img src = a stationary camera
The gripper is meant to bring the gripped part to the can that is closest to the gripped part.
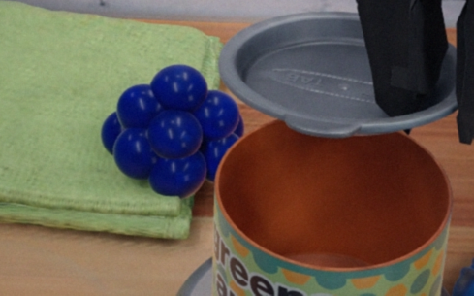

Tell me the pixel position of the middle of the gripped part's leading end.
[344, 88]

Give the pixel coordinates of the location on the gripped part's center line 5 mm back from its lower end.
[345, 71]

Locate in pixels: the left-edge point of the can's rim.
[218, 175]

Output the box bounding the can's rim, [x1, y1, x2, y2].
[219, 115, 446, 268]

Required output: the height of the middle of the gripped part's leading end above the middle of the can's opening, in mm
28 mm

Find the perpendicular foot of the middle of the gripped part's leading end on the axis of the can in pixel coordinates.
[342, 105]

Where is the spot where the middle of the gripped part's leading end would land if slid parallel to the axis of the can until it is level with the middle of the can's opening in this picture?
[335, 171]

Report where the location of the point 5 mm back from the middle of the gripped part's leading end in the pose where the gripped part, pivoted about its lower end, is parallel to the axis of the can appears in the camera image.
[345, 73]

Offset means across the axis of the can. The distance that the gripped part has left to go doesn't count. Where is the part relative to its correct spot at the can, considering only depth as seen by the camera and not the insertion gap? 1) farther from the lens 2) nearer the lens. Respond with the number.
1

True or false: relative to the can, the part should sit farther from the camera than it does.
False

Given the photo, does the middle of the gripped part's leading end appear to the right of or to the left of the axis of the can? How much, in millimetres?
0 mm

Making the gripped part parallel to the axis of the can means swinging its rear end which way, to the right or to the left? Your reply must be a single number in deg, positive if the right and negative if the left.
1

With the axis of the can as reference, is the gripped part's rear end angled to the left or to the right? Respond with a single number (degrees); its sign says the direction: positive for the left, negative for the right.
1

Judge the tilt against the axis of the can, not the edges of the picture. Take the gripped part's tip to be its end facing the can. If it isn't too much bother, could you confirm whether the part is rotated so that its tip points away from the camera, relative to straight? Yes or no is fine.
No

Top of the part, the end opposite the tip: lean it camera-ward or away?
Camera-ward

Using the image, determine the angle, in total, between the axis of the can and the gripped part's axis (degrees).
11°
